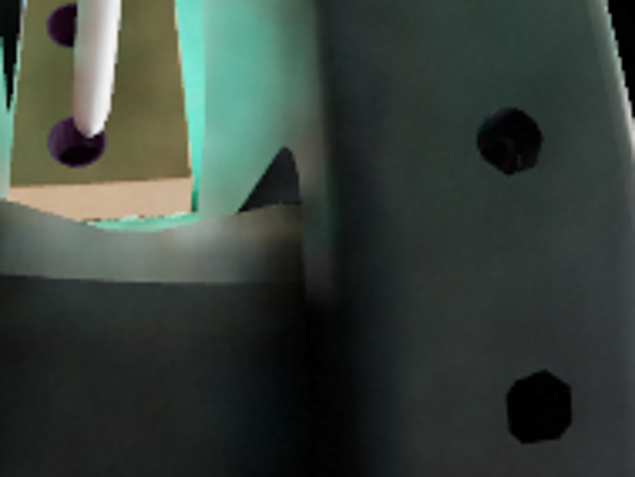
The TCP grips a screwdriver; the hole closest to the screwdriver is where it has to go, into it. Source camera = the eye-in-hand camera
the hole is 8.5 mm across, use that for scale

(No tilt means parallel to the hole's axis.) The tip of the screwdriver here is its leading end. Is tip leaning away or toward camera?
toward
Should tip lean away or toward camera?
away
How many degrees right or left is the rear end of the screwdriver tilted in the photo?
6° right.
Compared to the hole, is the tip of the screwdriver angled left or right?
Left.
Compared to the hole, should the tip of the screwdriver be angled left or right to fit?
Right.
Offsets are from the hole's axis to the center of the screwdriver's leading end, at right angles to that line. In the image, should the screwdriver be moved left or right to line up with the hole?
Left
